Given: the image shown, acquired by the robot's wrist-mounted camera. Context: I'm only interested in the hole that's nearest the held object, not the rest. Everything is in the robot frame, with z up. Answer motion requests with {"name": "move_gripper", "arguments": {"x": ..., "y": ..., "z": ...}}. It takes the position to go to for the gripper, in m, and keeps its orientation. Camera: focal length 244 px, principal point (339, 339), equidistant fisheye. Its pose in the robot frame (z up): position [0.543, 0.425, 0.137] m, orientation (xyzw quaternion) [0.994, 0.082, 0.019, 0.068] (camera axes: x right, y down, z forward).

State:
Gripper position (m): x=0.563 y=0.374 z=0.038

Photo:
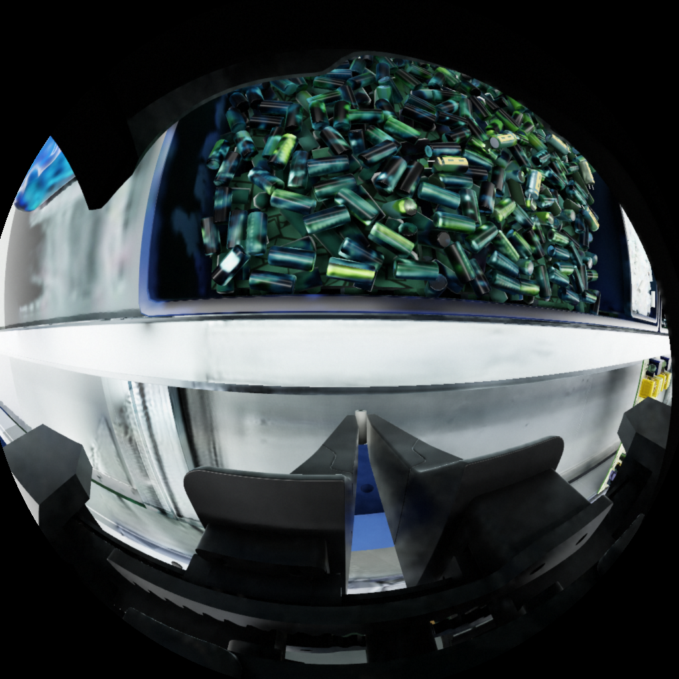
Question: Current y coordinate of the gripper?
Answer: 0.374 m

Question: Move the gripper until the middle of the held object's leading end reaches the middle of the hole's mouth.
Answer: {"name": "move_gripper", "arguments": {"x": 0.572, "y": 0.346, "z": 0.038}}
